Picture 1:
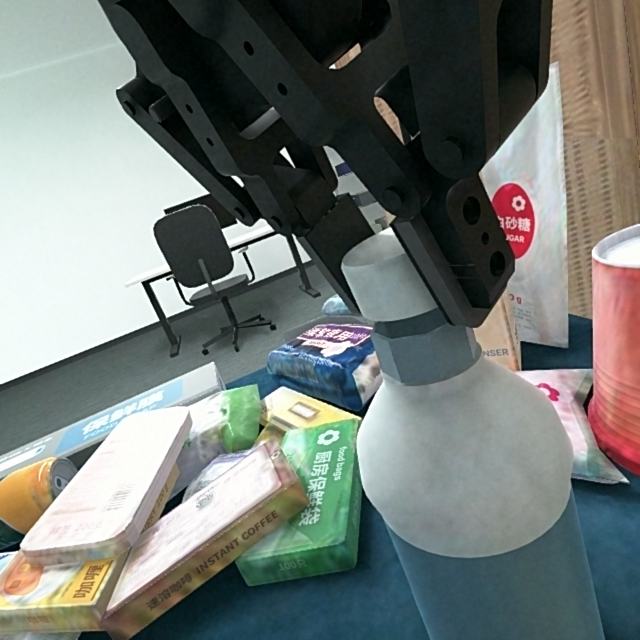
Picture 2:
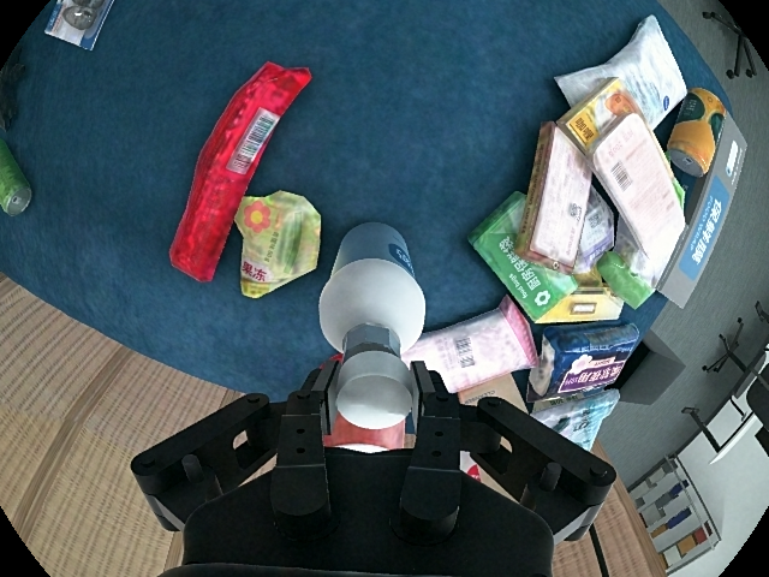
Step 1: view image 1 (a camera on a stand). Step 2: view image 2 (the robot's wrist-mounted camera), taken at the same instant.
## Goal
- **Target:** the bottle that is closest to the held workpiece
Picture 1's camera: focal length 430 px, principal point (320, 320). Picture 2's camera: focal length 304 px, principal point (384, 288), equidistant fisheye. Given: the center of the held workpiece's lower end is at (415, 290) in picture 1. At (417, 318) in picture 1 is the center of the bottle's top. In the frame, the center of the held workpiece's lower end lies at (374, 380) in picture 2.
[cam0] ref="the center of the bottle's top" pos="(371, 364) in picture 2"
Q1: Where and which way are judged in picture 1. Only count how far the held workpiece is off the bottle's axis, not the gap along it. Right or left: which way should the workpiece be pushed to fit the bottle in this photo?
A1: It should be pushed to the left.
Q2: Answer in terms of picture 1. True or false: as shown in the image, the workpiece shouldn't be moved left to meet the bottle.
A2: False
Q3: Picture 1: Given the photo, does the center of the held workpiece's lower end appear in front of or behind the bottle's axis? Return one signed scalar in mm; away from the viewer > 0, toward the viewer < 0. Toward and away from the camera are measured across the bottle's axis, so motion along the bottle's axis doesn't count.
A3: +4.2
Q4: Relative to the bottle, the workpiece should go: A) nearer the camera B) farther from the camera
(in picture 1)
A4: A
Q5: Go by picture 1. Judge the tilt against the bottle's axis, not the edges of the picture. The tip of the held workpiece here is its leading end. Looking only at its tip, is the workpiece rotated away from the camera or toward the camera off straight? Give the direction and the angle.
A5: Away from the camera, 5°
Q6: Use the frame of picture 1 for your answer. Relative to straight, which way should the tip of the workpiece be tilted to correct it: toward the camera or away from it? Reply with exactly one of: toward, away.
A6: toward
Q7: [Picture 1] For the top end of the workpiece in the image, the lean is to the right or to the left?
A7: left
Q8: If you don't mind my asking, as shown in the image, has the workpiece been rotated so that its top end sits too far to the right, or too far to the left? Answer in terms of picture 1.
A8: Its top end sits 4° too far to the left.
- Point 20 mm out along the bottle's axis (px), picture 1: (399, 256)
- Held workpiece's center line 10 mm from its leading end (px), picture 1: (404, 261)
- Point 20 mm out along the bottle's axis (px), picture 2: (370, 393)
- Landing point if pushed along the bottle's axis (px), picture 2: (374, 370)
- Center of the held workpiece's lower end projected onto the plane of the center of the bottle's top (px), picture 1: (421, 312)
